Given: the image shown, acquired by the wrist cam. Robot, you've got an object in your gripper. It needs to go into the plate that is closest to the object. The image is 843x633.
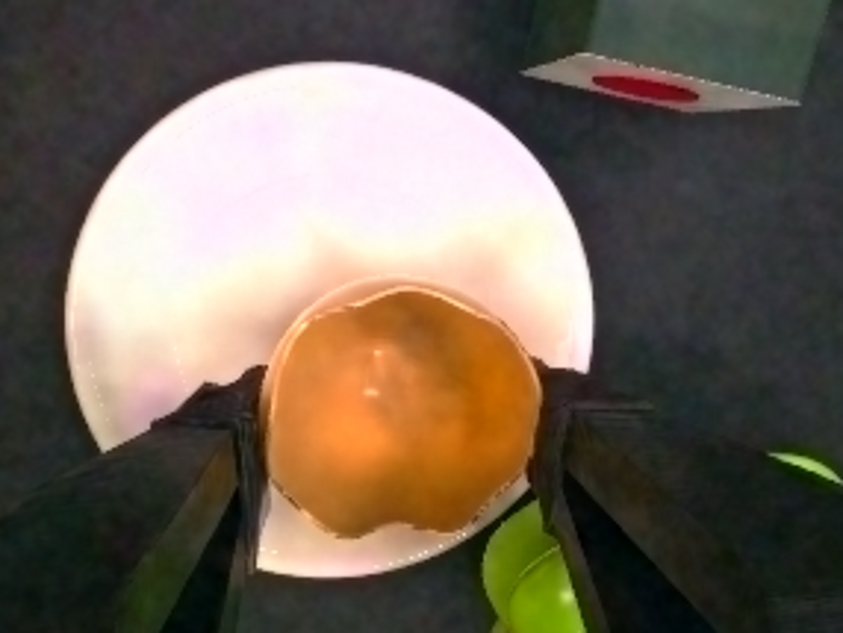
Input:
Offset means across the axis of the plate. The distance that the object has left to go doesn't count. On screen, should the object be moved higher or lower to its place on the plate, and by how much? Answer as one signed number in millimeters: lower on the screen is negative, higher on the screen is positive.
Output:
+0.9 mm
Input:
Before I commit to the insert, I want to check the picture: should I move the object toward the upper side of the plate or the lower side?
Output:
Move it toward the upper side in the picture.
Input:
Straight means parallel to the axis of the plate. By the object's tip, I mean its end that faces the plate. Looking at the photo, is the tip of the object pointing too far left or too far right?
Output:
It's pointing too far left.
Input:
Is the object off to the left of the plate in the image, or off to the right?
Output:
It's off to the right.
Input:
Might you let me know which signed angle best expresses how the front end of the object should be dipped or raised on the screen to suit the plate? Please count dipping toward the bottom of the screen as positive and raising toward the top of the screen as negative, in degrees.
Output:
+11°
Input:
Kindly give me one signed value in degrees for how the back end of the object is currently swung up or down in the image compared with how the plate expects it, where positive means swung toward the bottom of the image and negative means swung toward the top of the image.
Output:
+11°
